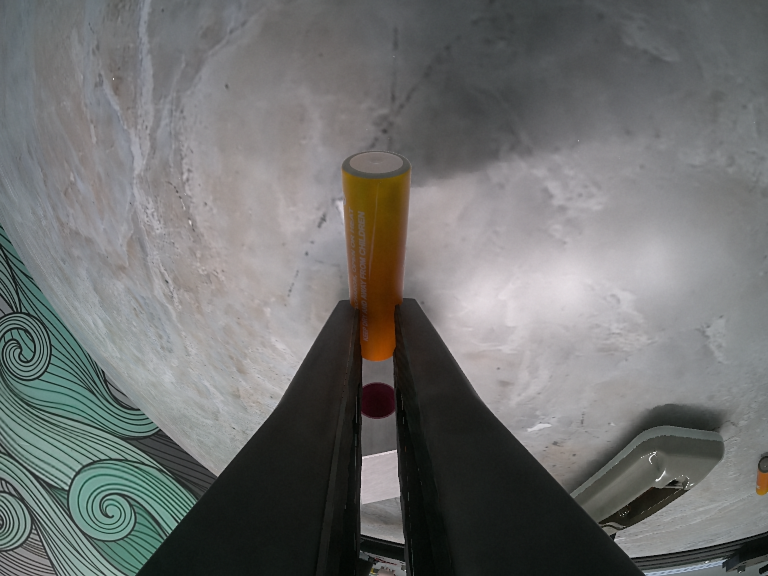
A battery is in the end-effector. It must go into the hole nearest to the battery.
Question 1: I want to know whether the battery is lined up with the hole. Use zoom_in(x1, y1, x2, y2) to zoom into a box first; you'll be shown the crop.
zoom_in(210, 170, 550, 510)
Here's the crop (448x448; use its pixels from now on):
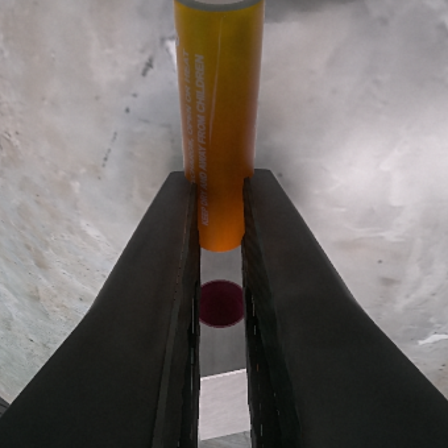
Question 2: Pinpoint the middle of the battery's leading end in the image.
(219,233)
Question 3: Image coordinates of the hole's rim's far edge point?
(219,281)
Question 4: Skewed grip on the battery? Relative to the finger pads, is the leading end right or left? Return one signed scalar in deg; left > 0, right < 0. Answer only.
1
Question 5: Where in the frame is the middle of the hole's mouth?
(220,302)
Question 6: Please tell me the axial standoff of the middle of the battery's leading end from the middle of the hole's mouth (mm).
26.0 mm
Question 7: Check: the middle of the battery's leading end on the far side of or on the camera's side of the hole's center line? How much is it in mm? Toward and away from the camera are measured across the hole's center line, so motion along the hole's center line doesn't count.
camera's side, 2.3 mm
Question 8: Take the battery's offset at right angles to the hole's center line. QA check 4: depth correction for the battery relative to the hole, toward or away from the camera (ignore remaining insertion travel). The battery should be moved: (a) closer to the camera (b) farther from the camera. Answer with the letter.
b
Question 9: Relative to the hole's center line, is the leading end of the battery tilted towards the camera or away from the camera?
away
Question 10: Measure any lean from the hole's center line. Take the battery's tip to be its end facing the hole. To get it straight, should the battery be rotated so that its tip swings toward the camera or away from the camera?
Toward the camera
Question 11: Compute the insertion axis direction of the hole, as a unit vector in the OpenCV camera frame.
[0.00, 0.77, 0.64]
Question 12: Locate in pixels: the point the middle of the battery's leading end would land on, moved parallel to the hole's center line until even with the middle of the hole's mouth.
(220,311)
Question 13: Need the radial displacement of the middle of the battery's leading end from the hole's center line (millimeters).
2.3 mm
